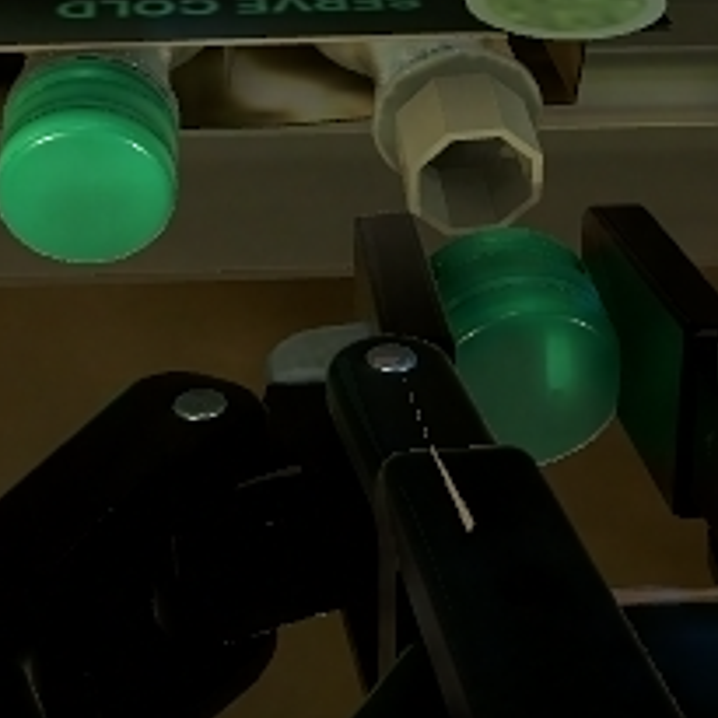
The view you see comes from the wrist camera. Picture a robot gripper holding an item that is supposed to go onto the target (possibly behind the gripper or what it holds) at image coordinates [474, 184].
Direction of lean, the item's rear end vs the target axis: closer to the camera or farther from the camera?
Closer

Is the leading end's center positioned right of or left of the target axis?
Left

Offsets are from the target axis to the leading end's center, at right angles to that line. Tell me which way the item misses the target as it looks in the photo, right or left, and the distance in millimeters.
Left, 1.6 millimeters

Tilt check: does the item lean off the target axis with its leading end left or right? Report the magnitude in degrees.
2 degrees left

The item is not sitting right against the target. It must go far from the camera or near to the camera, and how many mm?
Near to the camera, by 1.8 mm.

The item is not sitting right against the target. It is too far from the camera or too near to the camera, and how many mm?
Too far from the camera, by 1.8 mm.

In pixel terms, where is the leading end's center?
(495,306)

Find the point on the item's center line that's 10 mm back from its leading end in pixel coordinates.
(511,356)

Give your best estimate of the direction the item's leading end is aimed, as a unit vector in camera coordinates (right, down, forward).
[-0.05, -0.47, 0.88]

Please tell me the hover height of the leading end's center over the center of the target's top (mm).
22.3

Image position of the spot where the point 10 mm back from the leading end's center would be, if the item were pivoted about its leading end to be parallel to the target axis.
(511,363)

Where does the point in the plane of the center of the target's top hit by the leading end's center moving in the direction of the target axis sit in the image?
(466,196)
